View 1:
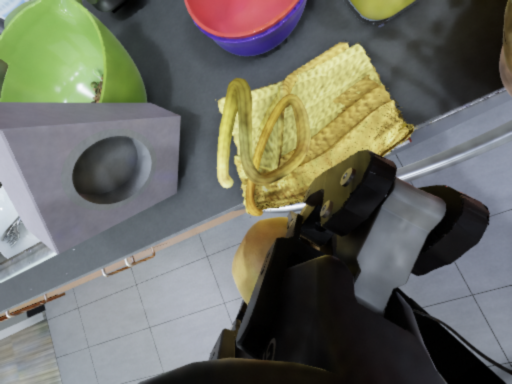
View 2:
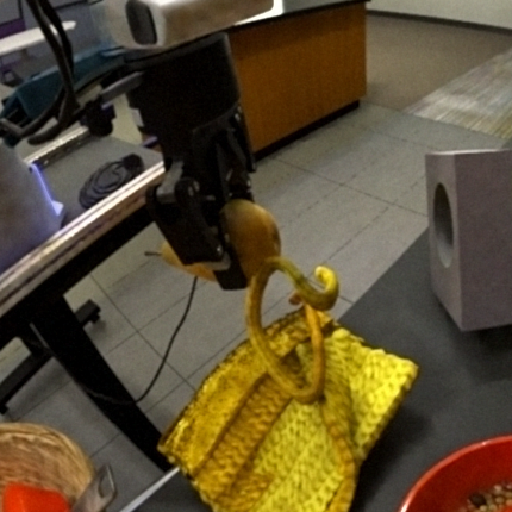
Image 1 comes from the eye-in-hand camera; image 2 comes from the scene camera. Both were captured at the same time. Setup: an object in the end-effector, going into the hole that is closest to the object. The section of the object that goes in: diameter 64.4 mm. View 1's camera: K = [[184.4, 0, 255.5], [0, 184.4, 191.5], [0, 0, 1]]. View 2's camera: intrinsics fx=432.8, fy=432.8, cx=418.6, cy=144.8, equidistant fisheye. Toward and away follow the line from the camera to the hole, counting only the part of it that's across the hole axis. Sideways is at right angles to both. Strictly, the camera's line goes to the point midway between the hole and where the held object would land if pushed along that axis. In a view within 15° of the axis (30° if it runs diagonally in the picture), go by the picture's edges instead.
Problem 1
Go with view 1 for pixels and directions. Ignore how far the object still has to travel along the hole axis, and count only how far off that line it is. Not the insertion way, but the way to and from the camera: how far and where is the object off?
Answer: 3.1 mm too far from the camera
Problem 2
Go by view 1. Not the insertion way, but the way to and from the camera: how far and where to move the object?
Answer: 3.1 mm closer to the camera
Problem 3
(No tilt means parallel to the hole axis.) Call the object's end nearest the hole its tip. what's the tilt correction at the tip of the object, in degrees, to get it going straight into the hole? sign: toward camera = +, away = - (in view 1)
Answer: -8°
